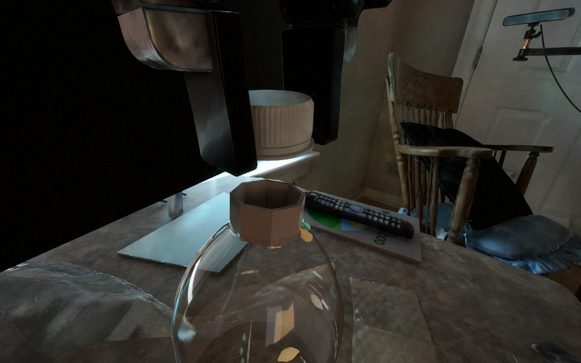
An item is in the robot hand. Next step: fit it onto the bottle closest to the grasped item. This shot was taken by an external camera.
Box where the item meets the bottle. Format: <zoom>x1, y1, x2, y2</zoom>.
<zoom>190, 60, 370, 240</zoom>
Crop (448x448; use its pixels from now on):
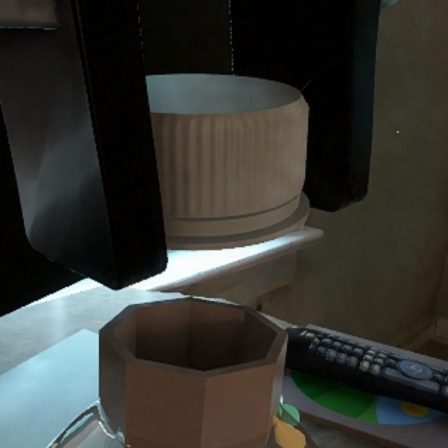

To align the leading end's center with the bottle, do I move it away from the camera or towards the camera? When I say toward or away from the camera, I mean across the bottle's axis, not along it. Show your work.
Leading end at [199, 207], bottle at [196, 331]
Gap along the axis ≈ 13.6 mm
Pushed straight on, it lands at [193, 297]
Its miss has a component of 33.2 px away from the camera
Scale that way ≈ 2.79 px/mm
Offset = 33.2 / 2.79 = 11.9 mm
So: Towards

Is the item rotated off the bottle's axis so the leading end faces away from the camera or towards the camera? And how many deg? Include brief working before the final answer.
If it were straight, the item would be seen about 77° from end-on
It's seen about 70° from end-on
Its top leans 77 - 70 = 7° towards the camera, so its leading end points away from the camera
So: Away, 7°

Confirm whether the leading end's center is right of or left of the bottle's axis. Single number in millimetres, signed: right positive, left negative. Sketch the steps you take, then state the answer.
Leading end at [199, 207], bottle at [196, 331]
Gap along the axis ≈ 13.6 mm
Pushed straight on, it lands at [193, 297]
Its miss has a component of 5.0 px left
Scale that way ≈ 7.24 px/mm
Offset = 5.0 / 7.24 = 0.7 mm
So: -0.7

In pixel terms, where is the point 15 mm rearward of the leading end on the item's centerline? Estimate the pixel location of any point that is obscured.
[196, 96]

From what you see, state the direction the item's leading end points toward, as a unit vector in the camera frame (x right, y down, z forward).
[-0.02, 0.87, 0.49]

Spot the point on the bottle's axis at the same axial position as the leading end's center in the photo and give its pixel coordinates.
[203, 230]
